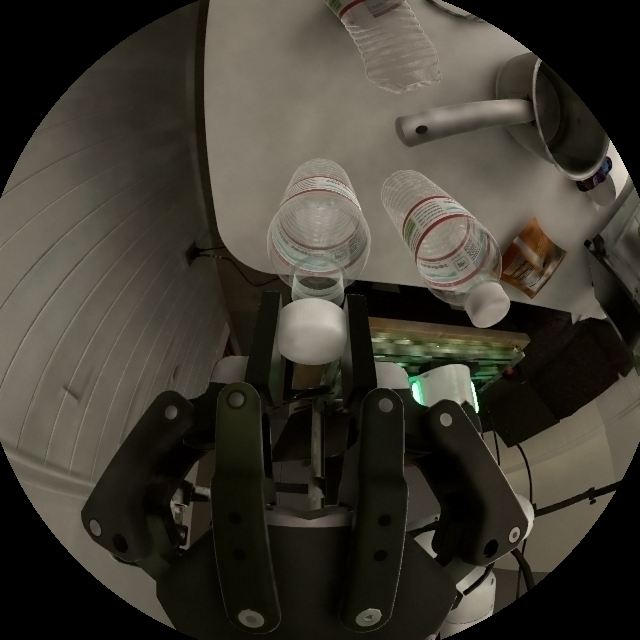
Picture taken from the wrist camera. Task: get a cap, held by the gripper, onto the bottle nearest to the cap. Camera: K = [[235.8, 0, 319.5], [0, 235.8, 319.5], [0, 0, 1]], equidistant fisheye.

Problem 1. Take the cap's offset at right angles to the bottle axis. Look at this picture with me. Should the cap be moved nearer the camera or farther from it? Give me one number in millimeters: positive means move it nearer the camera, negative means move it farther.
-1.9 mm
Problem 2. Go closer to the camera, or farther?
Farther.
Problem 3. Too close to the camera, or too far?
Too close.
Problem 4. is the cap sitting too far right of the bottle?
no
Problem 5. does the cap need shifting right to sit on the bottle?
yes
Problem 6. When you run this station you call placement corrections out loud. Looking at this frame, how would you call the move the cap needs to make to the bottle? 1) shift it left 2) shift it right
2
